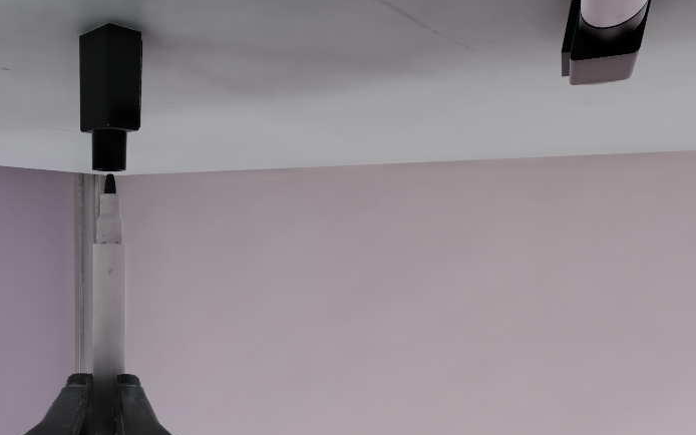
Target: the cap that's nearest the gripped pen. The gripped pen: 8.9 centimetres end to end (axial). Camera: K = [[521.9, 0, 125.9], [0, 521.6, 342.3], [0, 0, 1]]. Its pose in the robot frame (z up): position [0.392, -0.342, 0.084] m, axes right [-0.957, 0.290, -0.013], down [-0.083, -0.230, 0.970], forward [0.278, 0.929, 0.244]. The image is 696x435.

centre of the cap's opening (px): (109, 170)
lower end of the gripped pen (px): (110, 173)
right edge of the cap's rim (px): (122, 170)
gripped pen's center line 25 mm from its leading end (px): (109, 269)
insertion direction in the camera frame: [0.01, -0.97, -0.24]
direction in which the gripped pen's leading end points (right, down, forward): [0.01, -0.99, -0.16]

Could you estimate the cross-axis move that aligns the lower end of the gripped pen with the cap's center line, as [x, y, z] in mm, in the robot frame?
[1.2, 2.7, 0.0]

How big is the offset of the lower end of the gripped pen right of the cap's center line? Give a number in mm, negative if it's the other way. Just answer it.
0.3

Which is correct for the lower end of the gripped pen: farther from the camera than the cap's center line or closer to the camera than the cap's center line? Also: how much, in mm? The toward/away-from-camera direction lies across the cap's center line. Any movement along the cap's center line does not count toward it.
Hard to tell from this view: somewhere between 9.0 mm closer and 7.0 mm farther. I'd look again from closer, or from another side.

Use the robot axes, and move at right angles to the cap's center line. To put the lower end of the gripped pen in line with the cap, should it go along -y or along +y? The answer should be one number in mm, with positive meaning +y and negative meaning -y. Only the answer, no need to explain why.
2.7

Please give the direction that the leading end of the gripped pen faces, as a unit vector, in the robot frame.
[0.03, 0.08, -1.00]

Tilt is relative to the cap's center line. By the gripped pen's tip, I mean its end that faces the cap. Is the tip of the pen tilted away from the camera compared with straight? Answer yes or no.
yes

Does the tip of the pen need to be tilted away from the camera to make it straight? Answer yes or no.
no

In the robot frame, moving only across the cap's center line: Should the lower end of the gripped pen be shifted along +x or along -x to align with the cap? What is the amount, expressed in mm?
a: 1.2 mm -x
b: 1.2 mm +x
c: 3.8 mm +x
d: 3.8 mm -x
b
